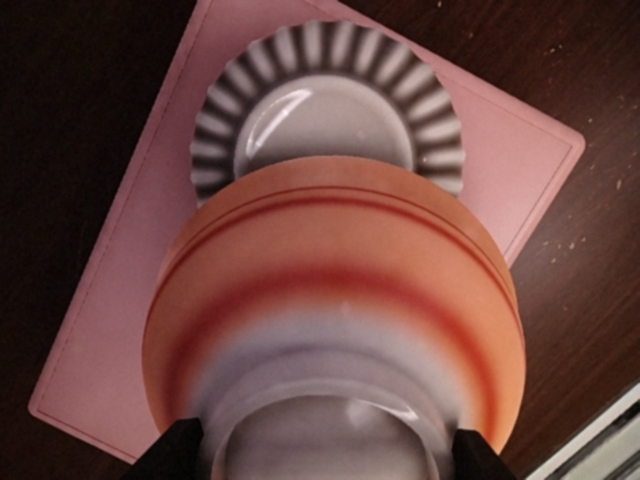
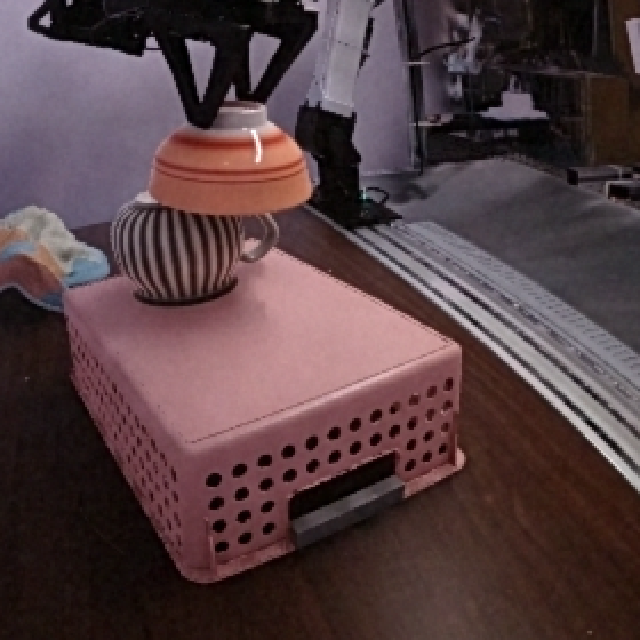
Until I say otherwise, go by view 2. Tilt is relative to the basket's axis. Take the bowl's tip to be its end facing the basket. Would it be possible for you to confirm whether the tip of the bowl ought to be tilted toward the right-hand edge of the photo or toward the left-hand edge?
It ought to be tilted toward the right-hand edge.

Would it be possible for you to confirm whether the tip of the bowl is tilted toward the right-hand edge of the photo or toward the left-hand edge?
It is tilted toward the left-hand edge.

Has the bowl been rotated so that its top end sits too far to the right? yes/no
yes

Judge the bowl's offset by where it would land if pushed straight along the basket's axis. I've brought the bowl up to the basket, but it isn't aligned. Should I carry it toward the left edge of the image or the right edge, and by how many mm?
The left edge, 9 mm

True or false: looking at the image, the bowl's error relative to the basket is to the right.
True

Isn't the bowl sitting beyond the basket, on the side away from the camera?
Yes

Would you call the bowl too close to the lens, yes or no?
No

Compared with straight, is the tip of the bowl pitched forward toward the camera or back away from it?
The tip is pitched back away from the camera.

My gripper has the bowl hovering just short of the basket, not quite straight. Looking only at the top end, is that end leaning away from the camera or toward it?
Toward the camera.

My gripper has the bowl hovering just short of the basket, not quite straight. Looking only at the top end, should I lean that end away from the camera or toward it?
Away from the camera.
